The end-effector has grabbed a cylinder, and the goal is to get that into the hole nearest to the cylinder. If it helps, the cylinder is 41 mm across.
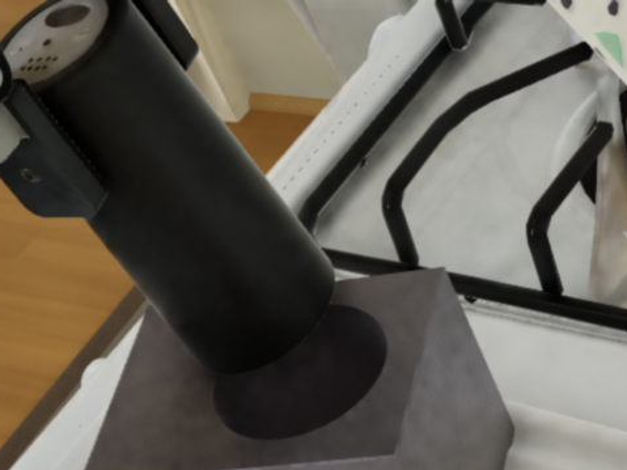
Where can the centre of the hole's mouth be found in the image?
(299, 370)
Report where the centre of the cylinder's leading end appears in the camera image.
(263, 310)
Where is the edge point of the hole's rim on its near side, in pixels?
(327, 424)
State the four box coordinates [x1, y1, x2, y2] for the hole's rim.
[213, 305, 387, 439]
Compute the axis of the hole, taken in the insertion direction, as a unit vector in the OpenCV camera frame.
[0.35, 0.71, 0.62]
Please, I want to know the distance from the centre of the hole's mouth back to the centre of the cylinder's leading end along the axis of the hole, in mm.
4.2 mm
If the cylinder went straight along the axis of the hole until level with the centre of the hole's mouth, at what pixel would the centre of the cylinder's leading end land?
(269, 322)
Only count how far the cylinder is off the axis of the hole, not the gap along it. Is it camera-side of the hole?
No.
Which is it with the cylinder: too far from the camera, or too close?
Too far from the camera, 22.2 mm.
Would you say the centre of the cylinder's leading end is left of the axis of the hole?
Yes
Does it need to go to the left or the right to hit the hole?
right
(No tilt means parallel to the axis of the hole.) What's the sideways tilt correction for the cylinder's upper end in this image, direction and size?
Right, 8.5°
